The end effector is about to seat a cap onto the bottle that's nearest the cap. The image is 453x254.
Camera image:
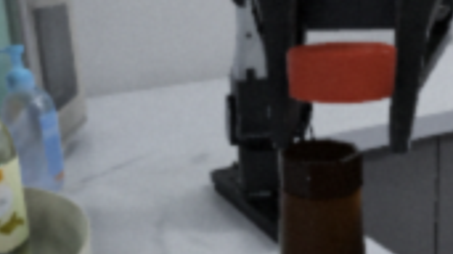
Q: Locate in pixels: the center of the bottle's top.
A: (318, 150)
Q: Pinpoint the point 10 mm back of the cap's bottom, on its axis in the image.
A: (340, 60)
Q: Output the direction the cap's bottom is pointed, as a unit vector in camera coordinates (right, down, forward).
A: [0.06, 0.98, 0.19]
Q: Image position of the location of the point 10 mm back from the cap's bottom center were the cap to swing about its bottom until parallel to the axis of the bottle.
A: (339, 60)
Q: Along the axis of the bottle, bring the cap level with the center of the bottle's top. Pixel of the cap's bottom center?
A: (341, 150)
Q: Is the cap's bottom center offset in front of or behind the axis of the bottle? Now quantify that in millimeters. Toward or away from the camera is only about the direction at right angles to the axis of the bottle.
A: Unclear from this view: somewhere between 4 mm in front and 7 mm behind. A closer look or another angle would help.
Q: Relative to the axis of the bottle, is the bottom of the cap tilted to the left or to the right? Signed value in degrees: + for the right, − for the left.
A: -1
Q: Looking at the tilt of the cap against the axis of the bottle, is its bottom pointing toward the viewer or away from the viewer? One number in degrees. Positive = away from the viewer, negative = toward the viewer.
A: -2
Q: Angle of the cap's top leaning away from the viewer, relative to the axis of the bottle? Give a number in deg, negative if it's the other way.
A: 2
